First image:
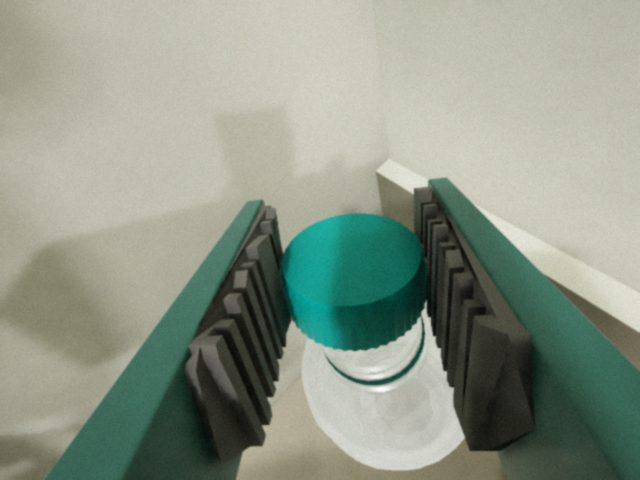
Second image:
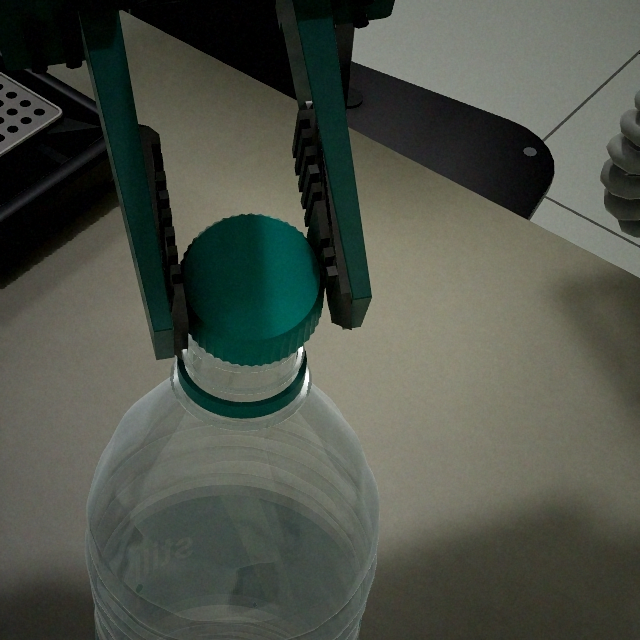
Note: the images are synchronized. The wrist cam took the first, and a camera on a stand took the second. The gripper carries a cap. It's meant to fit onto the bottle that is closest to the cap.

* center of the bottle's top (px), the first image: [364, 316]

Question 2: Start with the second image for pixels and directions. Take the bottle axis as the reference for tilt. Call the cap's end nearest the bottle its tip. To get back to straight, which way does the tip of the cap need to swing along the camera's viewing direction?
Toward the camera

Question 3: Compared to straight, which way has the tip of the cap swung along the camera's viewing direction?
Away from the camera

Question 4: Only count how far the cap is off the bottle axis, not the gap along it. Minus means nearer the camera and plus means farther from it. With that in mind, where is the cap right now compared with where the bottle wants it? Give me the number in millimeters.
-2.6 mm
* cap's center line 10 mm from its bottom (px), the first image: [350, 259]
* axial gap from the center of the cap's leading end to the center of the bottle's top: 10.9 mm
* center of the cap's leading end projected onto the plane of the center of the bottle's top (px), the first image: [361, 306]
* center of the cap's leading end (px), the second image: [250, 298]
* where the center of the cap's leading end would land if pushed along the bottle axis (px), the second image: [248, 332]
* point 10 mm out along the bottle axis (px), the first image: [358, 303]
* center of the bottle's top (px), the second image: [244, 323]
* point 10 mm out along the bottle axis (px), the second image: [245, 292]
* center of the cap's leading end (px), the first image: [354, 290]

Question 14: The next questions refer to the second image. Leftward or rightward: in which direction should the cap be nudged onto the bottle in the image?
Leftward

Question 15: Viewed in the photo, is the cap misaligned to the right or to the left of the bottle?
Right
